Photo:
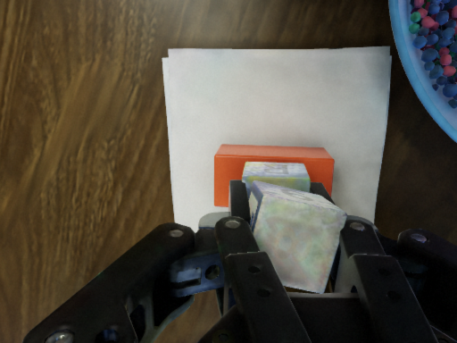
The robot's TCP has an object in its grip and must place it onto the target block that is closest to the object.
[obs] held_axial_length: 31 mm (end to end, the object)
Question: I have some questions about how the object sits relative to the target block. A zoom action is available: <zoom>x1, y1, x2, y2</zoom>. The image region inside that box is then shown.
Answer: <zoom>220, 170, 360, 310</zoom>
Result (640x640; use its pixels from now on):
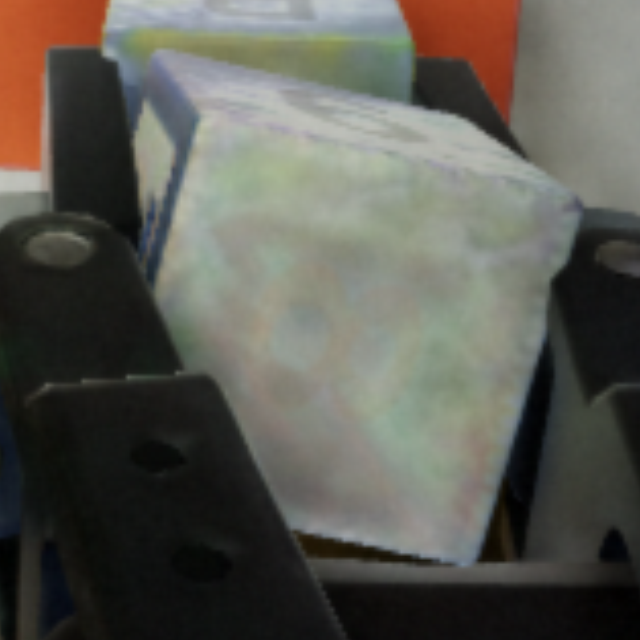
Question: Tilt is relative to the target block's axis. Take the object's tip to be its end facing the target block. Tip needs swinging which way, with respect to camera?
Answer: Toward the camera.
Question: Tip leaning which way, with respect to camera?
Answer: Away from the camera.
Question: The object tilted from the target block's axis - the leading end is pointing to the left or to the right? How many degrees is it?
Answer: 8 degrees left
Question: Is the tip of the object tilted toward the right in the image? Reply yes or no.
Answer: no
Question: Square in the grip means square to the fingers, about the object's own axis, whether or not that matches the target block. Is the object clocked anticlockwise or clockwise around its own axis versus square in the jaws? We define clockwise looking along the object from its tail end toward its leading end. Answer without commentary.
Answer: Clockwise
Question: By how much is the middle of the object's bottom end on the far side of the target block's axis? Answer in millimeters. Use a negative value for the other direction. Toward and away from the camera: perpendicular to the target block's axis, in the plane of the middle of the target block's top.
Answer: 1.8
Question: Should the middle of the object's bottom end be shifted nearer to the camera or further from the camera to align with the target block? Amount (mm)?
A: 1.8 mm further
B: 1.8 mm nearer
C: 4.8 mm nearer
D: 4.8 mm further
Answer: B
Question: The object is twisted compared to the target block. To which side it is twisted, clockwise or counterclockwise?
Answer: Clockwise
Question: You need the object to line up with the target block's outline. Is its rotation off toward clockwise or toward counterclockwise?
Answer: It's off toward clockwise.
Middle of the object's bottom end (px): (268, 235)
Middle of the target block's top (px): (252, 183)
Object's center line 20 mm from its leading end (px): (312, 305)
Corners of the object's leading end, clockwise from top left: (152, 40), (467, 117), (378, 423), (70, 353)
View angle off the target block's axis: 20 degrees
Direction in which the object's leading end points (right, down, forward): [-0.04, -0.14, 0.99]
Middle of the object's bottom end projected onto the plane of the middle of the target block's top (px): (264, 199)
